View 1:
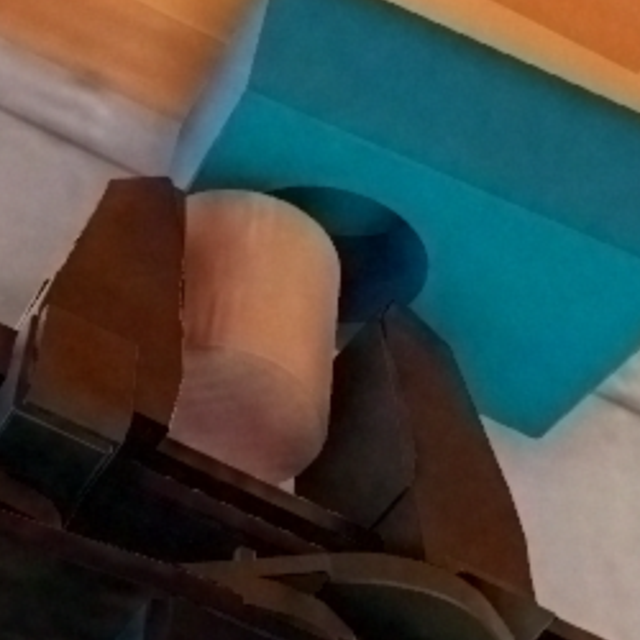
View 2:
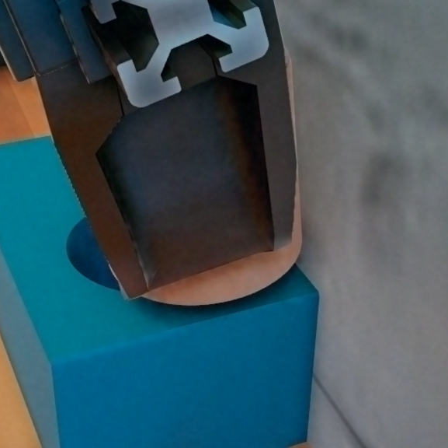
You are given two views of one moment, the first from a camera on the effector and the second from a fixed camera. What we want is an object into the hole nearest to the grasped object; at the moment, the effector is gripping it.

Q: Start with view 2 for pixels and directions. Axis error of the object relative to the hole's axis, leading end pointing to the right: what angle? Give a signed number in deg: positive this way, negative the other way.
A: 6.5

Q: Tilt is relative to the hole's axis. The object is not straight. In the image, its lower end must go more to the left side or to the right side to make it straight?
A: left

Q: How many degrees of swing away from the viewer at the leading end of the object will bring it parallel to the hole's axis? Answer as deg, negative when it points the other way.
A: -1.0

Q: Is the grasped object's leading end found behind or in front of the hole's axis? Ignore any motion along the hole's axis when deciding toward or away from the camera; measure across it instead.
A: in front

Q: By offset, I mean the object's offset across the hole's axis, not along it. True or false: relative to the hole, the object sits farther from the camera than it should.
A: False
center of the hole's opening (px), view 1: (324, 257)
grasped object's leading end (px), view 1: (238, 263)
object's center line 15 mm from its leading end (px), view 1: (226, 341)
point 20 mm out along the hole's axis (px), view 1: (303, 370)
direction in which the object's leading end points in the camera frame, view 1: [0.14, -0.62, 0.77]
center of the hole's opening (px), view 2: (158, 240)
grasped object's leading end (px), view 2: (204, 247)
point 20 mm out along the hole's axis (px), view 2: (155, 126)
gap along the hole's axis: 4.6 mm
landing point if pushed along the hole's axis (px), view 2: (204, 273)
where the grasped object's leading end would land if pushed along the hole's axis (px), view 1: (244, 239)
